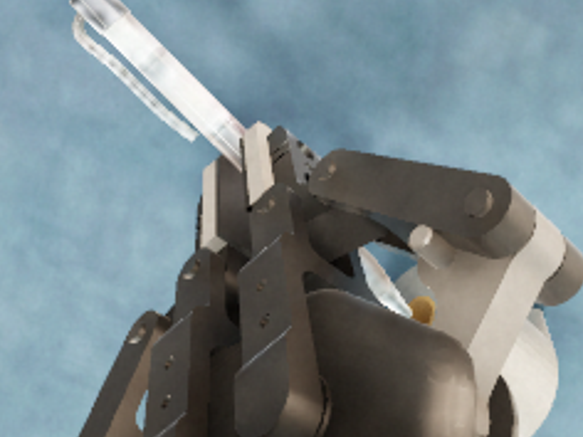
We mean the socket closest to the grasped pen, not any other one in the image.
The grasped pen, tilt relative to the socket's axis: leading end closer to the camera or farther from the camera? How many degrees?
closer, 11°
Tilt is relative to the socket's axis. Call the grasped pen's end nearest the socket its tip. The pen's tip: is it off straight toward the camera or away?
Toward, by 11°.
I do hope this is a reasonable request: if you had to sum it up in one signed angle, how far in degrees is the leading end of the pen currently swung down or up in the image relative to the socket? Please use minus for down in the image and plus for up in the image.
-6°
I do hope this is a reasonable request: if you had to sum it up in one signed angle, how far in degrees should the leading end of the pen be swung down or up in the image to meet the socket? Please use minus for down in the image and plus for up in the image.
+6°
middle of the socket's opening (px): (414,319)
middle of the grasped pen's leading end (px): (409,316)
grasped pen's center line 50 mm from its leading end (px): (298,205)
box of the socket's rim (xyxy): [398, 299, 432, 340]
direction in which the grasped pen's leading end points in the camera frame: [0.67, 0.72, 0.18]
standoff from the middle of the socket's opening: 2.4 mm
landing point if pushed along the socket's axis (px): (414,320)
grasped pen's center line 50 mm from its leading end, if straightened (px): (295,225)
